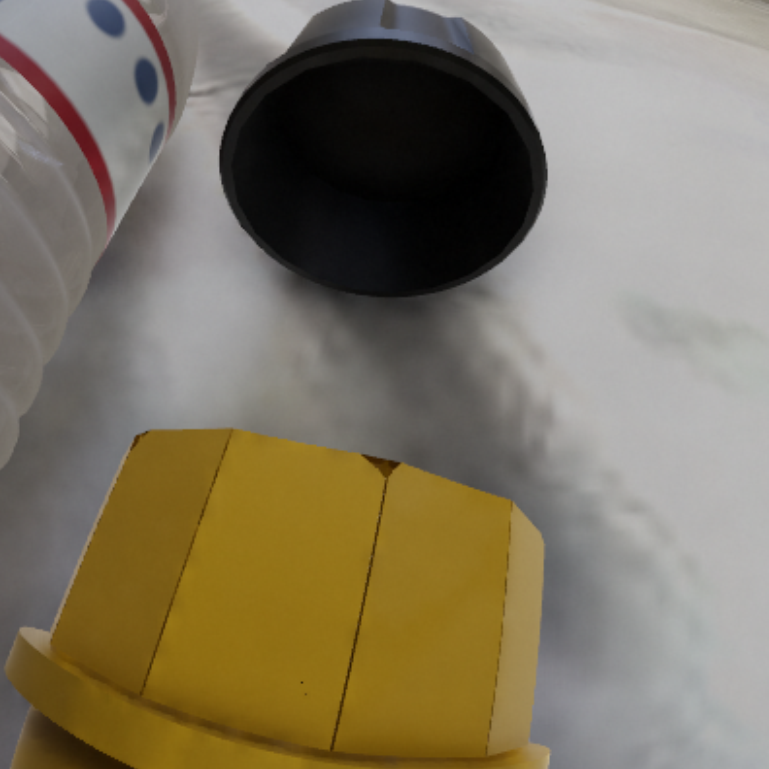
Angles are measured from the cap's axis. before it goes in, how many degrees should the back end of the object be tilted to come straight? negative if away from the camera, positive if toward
-2°
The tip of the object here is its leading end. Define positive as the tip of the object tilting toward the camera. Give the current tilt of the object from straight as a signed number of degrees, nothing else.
-2
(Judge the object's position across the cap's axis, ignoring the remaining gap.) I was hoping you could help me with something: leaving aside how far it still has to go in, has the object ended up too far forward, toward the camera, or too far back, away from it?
back
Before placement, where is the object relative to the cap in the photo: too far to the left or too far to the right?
It's too far to the left.
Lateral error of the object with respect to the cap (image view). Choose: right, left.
Left
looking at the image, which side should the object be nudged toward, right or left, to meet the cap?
right
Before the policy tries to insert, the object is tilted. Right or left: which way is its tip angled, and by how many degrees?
Right, 5 degrees
